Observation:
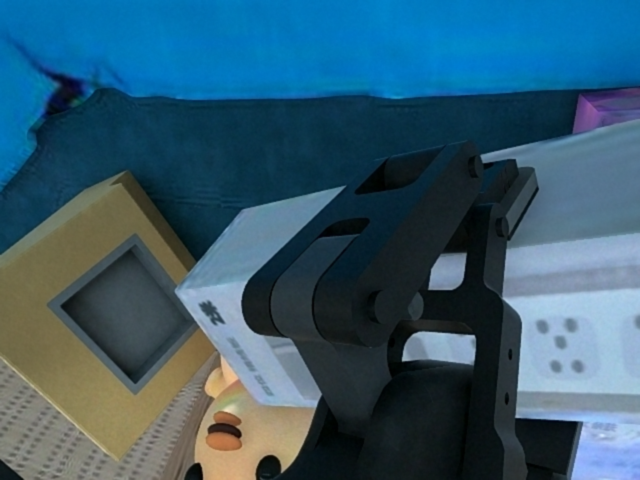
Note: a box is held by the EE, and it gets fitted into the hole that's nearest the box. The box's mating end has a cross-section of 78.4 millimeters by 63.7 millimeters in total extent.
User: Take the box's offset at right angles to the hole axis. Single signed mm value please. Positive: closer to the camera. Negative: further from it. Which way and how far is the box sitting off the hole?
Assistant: 7.1
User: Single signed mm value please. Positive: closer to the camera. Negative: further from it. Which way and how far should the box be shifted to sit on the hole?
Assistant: -7.1
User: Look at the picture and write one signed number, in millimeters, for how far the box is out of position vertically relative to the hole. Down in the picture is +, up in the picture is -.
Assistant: -15.6 mm
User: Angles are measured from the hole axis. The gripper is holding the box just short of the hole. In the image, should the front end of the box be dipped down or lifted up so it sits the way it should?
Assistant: up
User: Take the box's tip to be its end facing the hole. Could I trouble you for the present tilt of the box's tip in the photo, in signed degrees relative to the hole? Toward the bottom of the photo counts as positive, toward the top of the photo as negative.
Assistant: +9.7°
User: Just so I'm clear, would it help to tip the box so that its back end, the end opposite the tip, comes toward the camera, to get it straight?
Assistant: Yes
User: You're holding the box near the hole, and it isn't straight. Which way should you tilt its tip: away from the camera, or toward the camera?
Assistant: away
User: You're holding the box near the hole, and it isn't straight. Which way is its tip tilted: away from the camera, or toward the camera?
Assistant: toward
